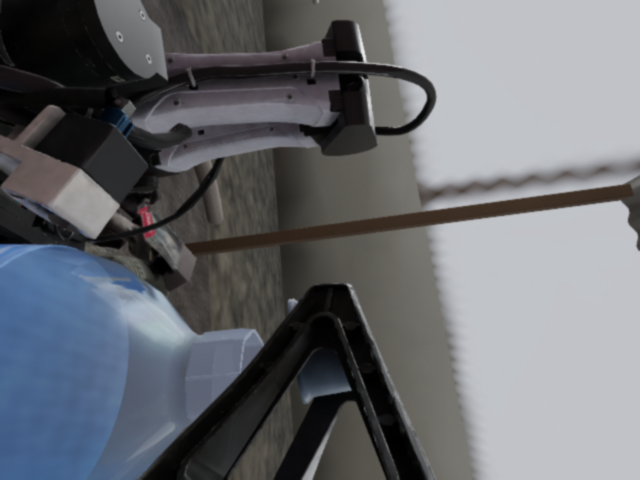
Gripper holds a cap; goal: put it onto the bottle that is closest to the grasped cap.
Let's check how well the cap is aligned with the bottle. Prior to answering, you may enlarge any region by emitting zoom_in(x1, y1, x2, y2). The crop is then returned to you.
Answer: zoom_in(150, 260, 360, 470)
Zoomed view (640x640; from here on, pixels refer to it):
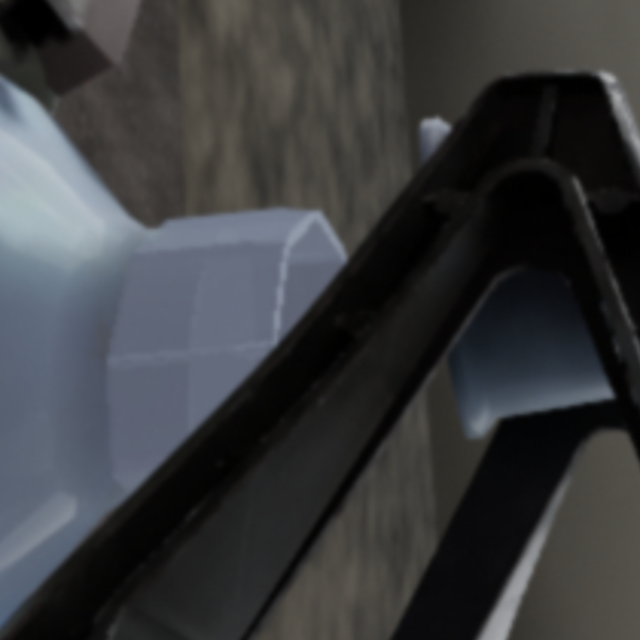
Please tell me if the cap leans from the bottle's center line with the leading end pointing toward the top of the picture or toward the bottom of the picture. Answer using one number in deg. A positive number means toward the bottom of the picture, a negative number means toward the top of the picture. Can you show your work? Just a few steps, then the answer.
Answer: Leading end at (446,274)
10 mm back along its center line: (535,259)
If it were straight, that would be at (535,265)
The difference has a component of 6.4 px toward the top of the picture
At about 9.39 px/mm, that's 6.4 / 9.39 = 0.7 mm
Its tail end leans asin(0.7 / 10) = 4° that way, so its leading end points toward the bottom of the picture
Answer: 4
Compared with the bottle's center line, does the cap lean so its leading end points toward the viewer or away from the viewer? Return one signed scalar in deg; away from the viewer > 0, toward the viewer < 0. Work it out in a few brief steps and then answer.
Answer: If it were straight, the cap would be seen about 79° from end-on
It's seen about 85° from end-on
Its tail end leans 85 - 79 = 6° away from the viewer, so its leading end points toward the viewer
Answer: -6
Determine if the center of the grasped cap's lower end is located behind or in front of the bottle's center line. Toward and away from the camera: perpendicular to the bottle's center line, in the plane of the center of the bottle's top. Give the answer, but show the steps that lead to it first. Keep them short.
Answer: Leading end at (446,274), bottle at (322,346)
Gap along the axis ≈ 12.2 mm
Pushed straight on, it lands at (339,285)
Its miss has a component of 19.6 px away from the viewer
Scale that way ≈ 2.68 px/mm
Offset = 19.6 / 2.68 = 7.3 mm
Answer: behind
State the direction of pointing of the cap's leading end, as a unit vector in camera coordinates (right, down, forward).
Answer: [-0.99, 0.16, -0.03]
